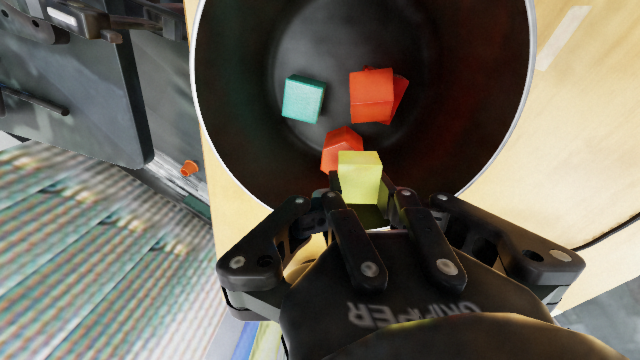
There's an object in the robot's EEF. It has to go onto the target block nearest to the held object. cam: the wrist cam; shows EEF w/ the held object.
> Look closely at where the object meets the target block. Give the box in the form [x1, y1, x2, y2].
[290, 110, 410, 230]
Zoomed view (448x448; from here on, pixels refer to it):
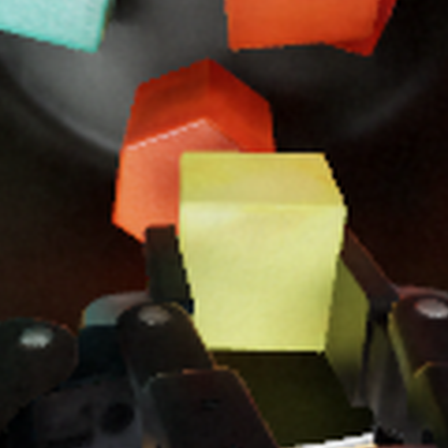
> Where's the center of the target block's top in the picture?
(191, 197)
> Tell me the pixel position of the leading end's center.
(246, 219)
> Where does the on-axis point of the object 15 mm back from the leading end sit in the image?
(251, 251)
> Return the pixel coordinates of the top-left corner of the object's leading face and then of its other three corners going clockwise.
(180, 149), (323, 151), (307, 284), (177, 280)
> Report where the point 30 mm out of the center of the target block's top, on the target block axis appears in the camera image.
(186, 267)
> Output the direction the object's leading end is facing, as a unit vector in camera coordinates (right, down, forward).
[0.08, -0.49, 0.87]
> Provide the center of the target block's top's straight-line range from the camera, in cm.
18.8 cm
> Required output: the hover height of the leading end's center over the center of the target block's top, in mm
12.9
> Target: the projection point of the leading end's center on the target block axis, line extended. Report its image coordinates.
(189, 225)
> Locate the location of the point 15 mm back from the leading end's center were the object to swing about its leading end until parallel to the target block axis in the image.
(248, 256)
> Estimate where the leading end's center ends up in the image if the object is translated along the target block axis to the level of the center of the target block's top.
(245, 191)
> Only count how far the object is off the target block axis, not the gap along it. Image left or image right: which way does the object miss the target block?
Image right
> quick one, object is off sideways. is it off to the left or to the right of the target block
to the right
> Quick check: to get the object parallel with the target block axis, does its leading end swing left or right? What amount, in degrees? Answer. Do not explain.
2.6° right
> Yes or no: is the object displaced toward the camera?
Yes
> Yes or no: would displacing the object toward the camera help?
No
